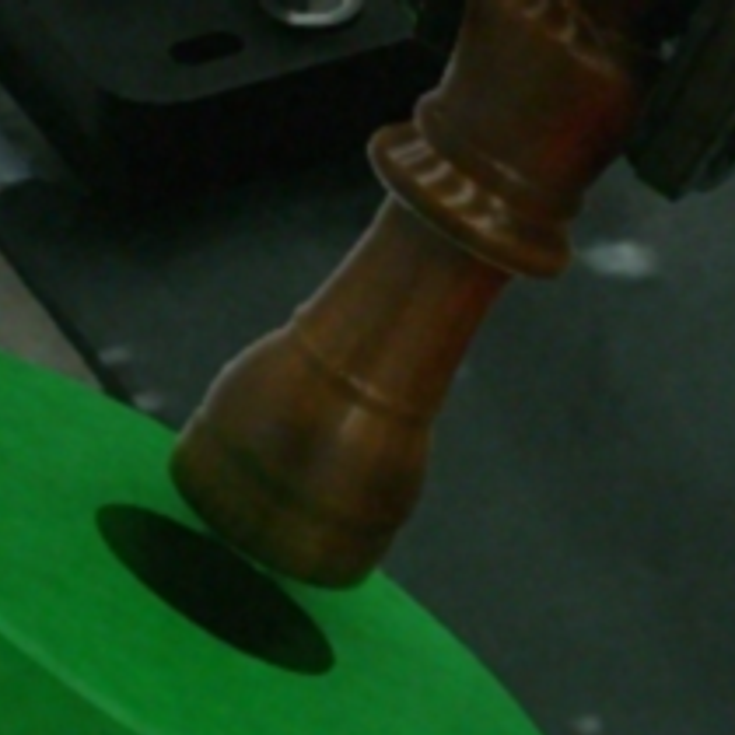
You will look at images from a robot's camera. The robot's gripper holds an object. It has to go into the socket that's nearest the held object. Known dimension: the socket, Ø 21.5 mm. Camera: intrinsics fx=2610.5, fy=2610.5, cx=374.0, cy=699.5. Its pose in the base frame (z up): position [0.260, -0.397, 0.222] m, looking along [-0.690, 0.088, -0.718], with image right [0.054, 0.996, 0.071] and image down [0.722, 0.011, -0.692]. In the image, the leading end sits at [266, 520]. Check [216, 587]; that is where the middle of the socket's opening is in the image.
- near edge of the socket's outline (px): [192, 623]
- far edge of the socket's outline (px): [238, 555]
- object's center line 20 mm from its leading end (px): [402, 309]
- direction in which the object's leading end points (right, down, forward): [-0.52, 0.76, 0.39]
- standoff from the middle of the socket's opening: 5.1 mm
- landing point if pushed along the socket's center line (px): [230, 572]

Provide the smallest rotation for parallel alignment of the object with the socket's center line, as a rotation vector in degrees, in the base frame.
[-3, -5, 2]

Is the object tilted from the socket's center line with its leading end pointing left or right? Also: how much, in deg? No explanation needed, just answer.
1 deg right

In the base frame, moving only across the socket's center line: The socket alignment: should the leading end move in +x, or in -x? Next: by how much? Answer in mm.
4.5 mm +x

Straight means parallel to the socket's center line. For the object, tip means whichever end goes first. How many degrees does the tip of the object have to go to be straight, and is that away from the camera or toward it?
6°, toward the camera

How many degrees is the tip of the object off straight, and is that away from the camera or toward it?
6°, away from the camera

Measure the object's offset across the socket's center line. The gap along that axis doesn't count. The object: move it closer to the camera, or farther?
Closer

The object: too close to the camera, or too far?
Too far

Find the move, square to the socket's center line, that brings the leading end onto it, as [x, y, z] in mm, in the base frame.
[4.5, -1.2, 2.7]
